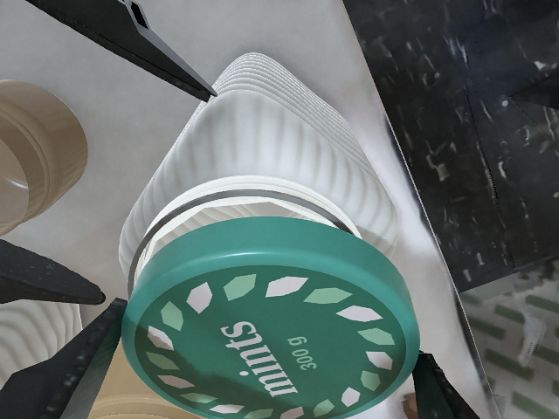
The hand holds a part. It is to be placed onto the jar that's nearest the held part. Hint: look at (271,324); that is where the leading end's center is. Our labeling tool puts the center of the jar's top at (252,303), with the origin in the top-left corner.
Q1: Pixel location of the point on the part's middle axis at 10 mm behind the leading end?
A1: (270,352)
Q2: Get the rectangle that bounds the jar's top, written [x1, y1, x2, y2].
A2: [126, 190, 376, 389]
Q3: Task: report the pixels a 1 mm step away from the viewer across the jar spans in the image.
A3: 2.3
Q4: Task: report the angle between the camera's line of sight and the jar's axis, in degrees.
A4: 39.8°
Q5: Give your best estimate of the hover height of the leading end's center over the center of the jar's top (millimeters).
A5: 11 mm
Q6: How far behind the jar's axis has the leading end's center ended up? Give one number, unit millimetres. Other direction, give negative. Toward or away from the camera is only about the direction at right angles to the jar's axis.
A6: -1
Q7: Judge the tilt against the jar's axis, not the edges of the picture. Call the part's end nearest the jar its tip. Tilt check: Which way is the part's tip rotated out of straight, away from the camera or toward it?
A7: The tip is rotated 10.2° toward the camera.
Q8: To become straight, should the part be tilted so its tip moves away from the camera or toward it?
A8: It should be tilted so its tip moves away from the camera.
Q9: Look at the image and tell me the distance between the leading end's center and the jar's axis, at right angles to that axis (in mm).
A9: 7 mm
